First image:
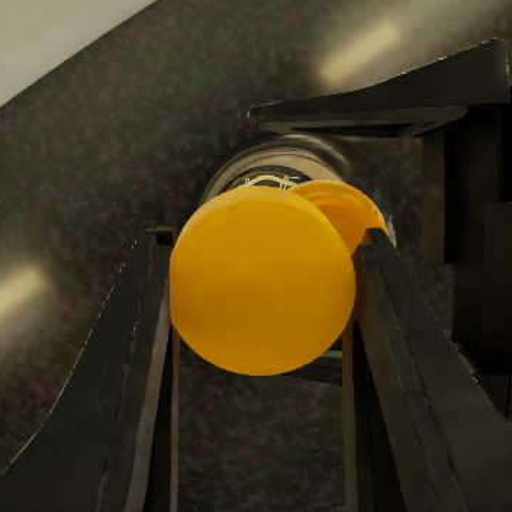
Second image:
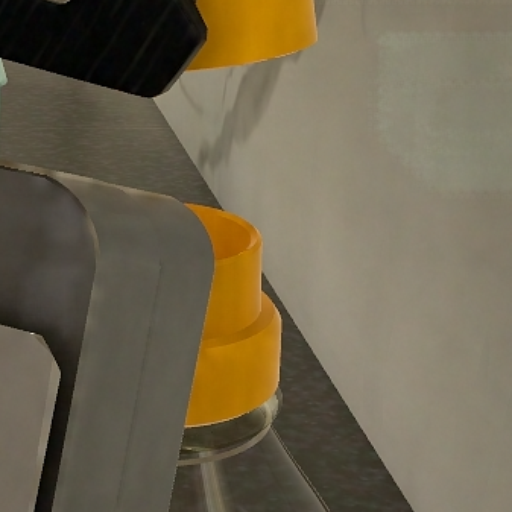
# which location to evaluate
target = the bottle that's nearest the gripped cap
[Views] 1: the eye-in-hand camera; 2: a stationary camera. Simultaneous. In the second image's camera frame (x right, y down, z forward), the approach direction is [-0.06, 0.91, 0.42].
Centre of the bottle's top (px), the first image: [331, 250]
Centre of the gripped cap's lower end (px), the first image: [258, 270]
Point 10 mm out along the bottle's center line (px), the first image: [340, 253]
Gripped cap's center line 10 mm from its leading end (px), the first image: [260, 288]
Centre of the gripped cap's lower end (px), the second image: [209, 52]
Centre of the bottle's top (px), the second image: [166, 231]
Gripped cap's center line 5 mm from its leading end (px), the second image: [204, 14]
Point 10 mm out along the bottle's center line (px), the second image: [169, 156]
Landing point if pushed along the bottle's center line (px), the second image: [202, 195]
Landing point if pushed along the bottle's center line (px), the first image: [255, 261]
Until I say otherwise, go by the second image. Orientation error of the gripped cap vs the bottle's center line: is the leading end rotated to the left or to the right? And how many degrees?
9.7° right
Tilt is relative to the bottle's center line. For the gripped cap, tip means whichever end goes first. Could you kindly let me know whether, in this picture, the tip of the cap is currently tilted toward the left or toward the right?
The tip is tilted toward the right.
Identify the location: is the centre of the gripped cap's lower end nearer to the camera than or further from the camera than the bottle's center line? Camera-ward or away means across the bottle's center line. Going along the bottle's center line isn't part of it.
Further
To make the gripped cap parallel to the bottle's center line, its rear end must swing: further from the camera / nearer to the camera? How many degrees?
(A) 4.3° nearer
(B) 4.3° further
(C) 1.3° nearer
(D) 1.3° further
A
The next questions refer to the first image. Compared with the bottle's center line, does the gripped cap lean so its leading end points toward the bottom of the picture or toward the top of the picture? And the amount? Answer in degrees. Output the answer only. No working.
10.6° up
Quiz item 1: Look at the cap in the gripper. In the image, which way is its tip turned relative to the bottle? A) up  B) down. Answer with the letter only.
A
